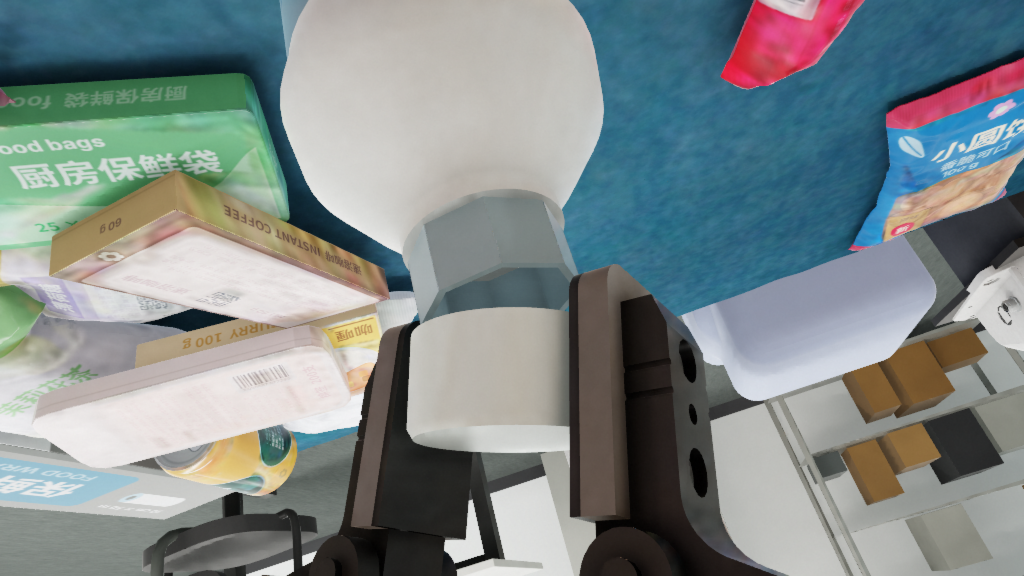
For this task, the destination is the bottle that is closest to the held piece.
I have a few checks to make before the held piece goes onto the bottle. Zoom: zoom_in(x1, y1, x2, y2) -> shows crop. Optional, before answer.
zoom_in(360, 220, 640, 500)
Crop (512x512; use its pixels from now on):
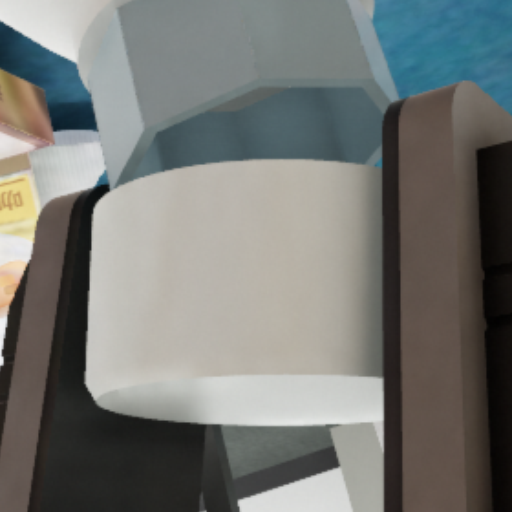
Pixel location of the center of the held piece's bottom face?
(279, 221)
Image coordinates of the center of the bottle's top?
(261, 158)
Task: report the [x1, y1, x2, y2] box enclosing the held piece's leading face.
[94, 159, 465, 266]
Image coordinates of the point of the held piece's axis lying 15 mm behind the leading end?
(280, 376)
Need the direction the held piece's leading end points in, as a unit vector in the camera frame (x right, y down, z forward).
[-0.01, -0.93, 0.36]
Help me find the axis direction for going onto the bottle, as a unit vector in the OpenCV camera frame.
[-0.25, -0.84, 0.48]
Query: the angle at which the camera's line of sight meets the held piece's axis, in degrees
74°
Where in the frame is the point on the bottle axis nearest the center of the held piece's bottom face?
(278, 218)
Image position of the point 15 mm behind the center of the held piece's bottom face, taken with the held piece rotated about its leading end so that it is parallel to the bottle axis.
(320, 366)
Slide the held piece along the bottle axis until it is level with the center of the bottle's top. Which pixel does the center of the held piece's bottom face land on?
(262, 162)
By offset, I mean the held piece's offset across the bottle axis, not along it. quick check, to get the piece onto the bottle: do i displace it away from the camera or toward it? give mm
toward the camera, 0.8 mm
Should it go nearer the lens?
Yes
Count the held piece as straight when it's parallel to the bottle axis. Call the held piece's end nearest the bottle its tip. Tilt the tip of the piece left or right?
Left
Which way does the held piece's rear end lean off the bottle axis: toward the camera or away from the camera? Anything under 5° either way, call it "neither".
Away
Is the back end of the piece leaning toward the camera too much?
No
